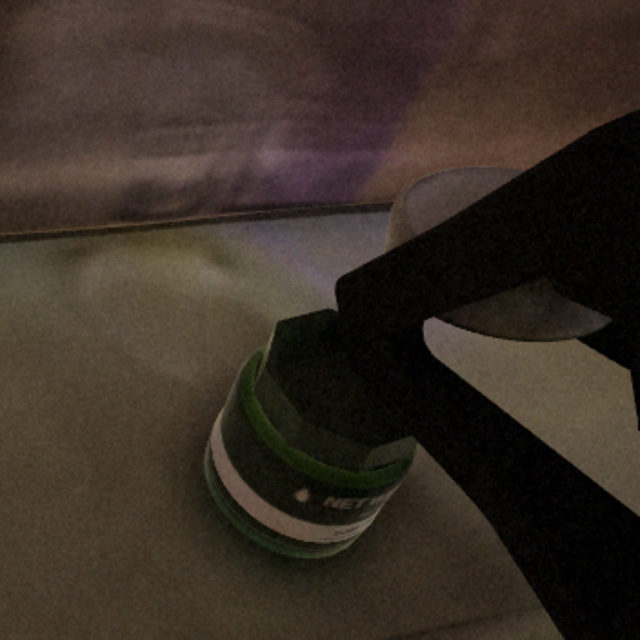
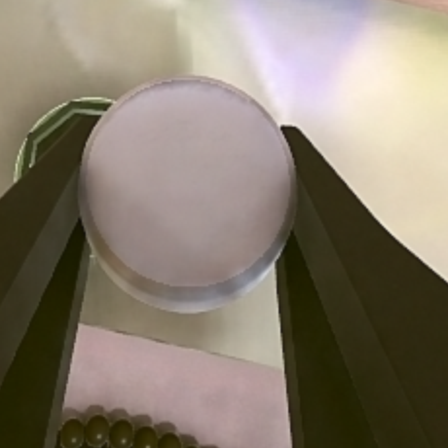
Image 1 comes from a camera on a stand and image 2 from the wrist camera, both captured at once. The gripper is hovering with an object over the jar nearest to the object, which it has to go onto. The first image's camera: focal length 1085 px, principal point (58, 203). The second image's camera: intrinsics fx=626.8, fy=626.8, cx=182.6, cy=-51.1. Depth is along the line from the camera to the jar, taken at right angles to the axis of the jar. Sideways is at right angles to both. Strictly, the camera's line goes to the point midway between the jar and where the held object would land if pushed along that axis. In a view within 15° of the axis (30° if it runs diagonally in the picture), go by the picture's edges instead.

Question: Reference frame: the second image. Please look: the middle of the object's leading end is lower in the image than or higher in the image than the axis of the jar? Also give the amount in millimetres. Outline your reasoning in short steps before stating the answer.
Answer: Leading end at (185, 193), jar at (90, 171)
Gap along the axis ≈ 21.0 mm
Pushed straight on, it lands at (171, 196)
Its miss has a component of 25.0 px down in the image
Scale that way ≈ 5.81 px/mm
Offset = 25.0 / 5.81 = 4.3 mm
Final answer: 4.3 mm lower
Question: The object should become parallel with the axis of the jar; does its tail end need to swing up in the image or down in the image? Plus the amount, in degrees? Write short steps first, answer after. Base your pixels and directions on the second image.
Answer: Leading end at (185, 193)
10 mm back along its center line: (188, 170)
If it were straight, that would be at (195, 192)
The difference has a component of 21.6 px up in the image
At about 7.63 px/mm, that's 21.6 / 7.63 = 2.8 mm
Its tail end leans asin(2.8 / 10) = 16° that way, so its leading end points down in the image
Final answer: 16 deg down
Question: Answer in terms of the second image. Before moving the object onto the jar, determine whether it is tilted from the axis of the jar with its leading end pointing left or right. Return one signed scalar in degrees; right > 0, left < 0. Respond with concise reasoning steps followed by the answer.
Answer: Leading end at (185, 193)
10 mm back along its center line: (188, 170)
If it were straight, that would be at (195, 192)
The difference has a component of 6.5 px left
At about 7.09 px/mm, that's 6.5 / 7.09 = 0.9 mm
Its tail end leans asin(0.9 / 10) = 5° that way, so its leading end points right
Final answer: 5
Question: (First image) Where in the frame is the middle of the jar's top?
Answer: (349, 374)
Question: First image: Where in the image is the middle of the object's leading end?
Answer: (499, 274)
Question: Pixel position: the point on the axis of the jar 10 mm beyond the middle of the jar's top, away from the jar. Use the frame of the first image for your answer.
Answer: (374, 330)
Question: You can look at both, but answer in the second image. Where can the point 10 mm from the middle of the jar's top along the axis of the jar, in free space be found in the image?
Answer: (89, 167)
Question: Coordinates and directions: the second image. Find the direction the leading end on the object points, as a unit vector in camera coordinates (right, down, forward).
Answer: [-0.03, 0.63, 0.78]
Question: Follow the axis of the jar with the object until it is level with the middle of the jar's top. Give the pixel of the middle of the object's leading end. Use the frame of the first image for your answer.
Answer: (438, 367)
